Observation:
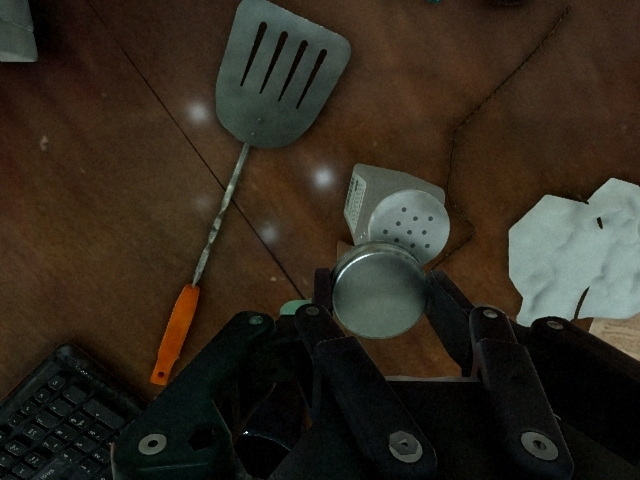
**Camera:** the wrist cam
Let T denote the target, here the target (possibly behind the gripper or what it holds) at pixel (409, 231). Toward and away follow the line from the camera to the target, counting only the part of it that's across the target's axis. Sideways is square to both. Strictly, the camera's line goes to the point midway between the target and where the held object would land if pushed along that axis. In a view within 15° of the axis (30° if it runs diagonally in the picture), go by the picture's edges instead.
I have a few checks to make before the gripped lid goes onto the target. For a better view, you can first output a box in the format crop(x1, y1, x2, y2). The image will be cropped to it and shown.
crop(270, 160, 520, 410)
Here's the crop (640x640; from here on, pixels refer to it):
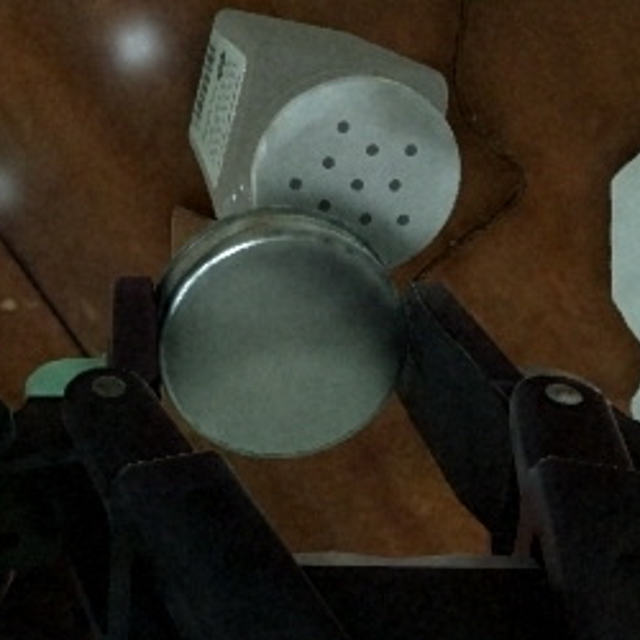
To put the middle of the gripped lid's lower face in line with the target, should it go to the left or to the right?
Right
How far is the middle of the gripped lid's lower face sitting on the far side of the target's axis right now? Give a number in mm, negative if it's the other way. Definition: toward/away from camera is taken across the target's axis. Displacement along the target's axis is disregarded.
10
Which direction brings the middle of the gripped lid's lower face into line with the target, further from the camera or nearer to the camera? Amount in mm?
Nearer, 10 mm
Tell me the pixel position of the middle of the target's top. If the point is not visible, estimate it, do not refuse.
(358,182)
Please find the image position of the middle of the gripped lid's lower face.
(272,322)
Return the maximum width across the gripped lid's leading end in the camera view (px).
249 px
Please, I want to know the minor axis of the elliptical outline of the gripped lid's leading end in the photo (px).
224 px
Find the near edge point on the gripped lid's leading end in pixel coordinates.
(210,222)
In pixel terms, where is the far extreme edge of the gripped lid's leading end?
(331,415)
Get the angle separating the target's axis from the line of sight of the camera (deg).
21 deg
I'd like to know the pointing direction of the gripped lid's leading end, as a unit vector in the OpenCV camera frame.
[-0.01, -0.31, 0.95]
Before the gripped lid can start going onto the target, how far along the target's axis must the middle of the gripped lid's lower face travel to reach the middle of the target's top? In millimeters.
15 mm
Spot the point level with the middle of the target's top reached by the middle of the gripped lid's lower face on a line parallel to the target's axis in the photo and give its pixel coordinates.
(261,291)
